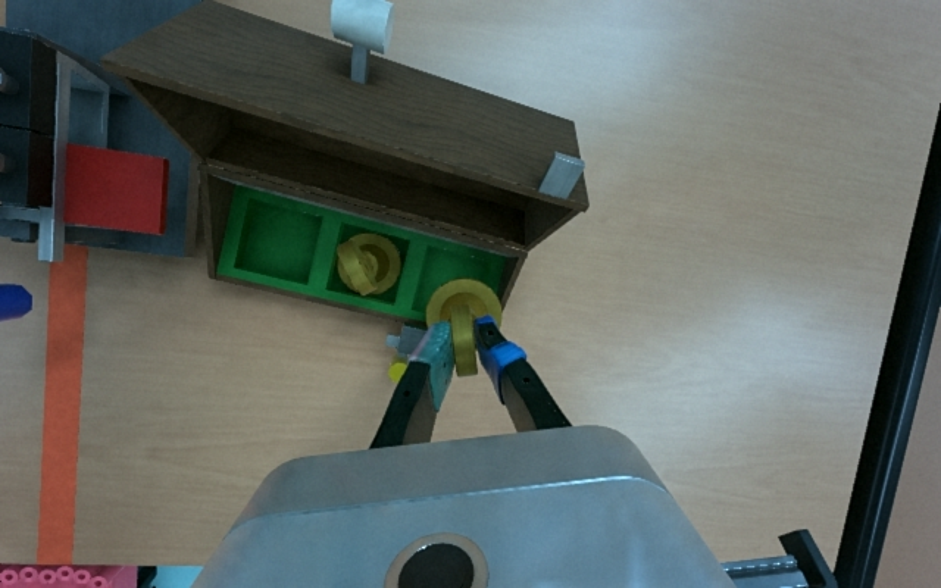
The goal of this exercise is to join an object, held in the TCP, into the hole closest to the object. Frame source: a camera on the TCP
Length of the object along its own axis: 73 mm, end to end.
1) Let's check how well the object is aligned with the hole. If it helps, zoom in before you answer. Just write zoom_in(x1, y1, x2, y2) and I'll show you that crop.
zoom_in(360, 210, 560, 410)
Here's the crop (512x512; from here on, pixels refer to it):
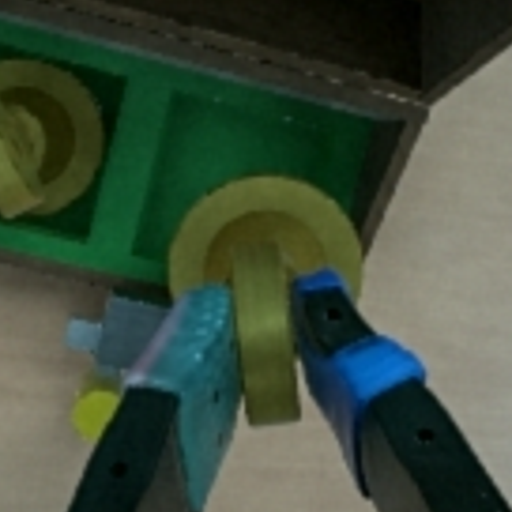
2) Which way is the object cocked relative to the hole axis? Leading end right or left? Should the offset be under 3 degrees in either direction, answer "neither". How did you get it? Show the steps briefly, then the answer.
Leading end at [265, 267]
50 mm back along its center line: [265, 319]
If it were straight, that would be at [303, 315]
The difference has a component of 37.4 px left
At about 6.12 px/mm, that's 37.4 / 6.12 = 6.1 mm
Its rear end leans asin(6.1 / 50) = 7° that way, so its leading end points right
Final answer: Right
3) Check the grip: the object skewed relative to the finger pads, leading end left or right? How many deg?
0 degrees
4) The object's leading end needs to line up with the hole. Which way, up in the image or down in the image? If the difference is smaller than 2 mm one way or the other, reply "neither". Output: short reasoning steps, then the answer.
Leading end at [265, 267], hole at [234, 192]
Gap along the axis ≈ 45.2 mm
Pushed straight in, it lands at [244, 239]
Its miss has a component of 46.6 px down in the image
Scale that way ≈ 3.93 px/mm
Offset = 46.6 / 3.93 = 11.9 mm
Final answer: Up
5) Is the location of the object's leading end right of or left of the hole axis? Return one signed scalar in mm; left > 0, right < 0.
-2.4
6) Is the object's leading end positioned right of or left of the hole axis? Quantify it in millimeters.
Right, 2.4 mm
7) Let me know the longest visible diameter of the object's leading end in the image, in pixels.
190 px
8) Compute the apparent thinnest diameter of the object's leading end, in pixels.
186 px
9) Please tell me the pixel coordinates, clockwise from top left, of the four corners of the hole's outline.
[171, 86], [338, 130], [294, 294], [129, 255]
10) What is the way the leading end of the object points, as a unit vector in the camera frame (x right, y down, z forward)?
[-0.02, -0.12, 0.99]
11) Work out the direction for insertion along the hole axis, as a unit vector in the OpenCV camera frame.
[-0.14, -0.11, 0.98]
